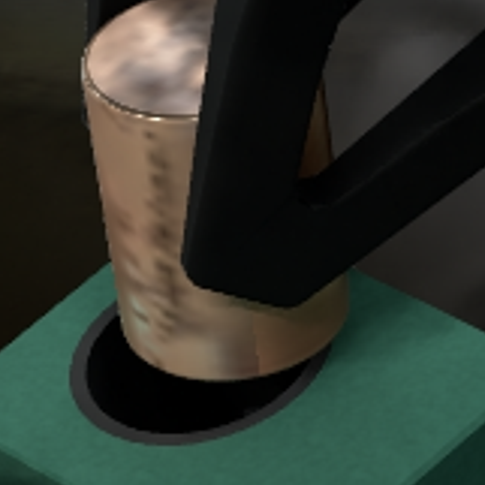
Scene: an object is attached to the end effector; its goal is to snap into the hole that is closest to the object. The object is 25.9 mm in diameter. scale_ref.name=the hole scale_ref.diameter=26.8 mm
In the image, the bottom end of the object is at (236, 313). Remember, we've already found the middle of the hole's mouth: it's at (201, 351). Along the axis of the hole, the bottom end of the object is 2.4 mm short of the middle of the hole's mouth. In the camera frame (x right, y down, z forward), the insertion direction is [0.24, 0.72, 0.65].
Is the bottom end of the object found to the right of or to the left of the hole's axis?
right
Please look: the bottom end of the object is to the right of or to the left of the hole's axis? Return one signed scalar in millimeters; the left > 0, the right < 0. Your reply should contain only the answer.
-5
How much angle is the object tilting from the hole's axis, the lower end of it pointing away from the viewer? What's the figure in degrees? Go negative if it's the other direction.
-3
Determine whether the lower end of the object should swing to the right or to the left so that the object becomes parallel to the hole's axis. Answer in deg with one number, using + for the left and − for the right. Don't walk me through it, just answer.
-8
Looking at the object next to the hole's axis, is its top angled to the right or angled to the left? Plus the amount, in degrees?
right, 8°
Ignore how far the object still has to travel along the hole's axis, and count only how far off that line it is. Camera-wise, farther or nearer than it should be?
Farther
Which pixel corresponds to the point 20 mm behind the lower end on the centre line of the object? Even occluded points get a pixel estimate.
(215, 168)
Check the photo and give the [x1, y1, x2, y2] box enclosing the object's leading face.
[122, 245, 350, 384]
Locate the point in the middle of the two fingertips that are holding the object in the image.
(185, 216)
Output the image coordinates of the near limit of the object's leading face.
(259, 380)
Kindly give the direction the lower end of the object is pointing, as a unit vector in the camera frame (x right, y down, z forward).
[0.12, 0.79, 0.61]
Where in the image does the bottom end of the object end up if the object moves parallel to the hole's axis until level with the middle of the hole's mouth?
(241, 329)
